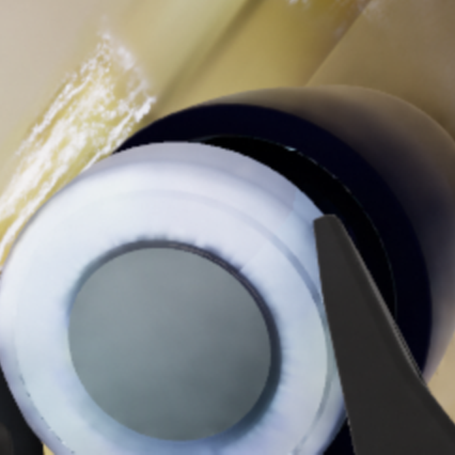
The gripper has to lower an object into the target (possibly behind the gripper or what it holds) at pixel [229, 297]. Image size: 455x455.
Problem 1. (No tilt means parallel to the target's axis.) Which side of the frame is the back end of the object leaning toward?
Right
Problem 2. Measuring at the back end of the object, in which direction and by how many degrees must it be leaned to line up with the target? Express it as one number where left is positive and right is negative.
+11°
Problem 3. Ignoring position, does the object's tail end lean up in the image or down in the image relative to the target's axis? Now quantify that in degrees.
Down, 9°
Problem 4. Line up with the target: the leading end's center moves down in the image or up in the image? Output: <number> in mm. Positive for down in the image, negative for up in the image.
1.3
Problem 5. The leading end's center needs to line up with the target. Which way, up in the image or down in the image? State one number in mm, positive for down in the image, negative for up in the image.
1.3
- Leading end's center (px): (184, 309)
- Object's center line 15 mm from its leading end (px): (165, 348)
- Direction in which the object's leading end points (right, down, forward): [0.21, -0.19, 0.96]
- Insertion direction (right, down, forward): [0.39, -0.03, 0.92]
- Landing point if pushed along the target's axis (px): (214, 289)
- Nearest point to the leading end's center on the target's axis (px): (200, 318)
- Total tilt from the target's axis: 14°
